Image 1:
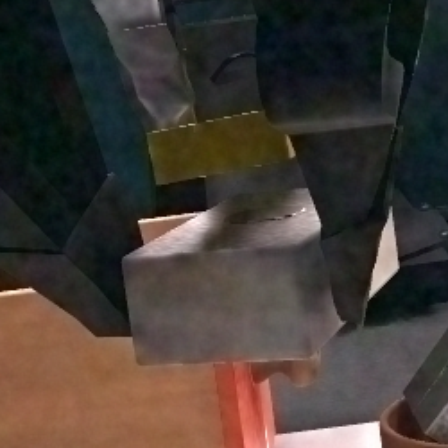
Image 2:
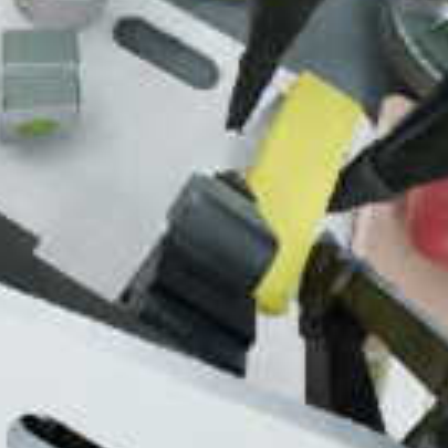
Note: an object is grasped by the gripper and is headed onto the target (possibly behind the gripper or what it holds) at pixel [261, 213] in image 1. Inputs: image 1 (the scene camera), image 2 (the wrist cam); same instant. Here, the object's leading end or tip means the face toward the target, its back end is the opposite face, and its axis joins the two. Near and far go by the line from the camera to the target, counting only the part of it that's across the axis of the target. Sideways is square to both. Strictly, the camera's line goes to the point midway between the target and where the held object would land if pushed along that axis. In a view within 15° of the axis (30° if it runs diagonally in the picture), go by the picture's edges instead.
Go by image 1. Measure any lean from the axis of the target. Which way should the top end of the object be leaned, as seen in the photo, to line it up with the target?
Right
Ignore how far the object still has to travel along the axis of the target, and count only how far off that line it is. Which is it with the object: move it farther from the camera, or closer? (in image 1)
Move it closer to the camera, 3.4 mm.
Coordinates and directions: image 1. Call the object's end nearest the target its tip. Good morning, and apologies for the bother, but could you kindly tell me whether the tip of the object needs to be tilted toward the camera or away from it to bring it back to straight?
Away
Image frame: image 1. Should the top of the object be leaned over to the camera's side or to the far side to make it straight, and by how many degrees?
To the camera's side, 5 degrees.
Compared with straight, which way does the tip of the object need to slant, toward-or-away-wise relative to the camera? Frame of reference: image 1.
Away from the camera
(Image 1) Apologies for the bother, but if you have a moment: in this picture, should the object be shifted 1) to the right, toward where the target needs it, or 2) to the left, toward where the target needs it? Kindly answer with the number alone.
1
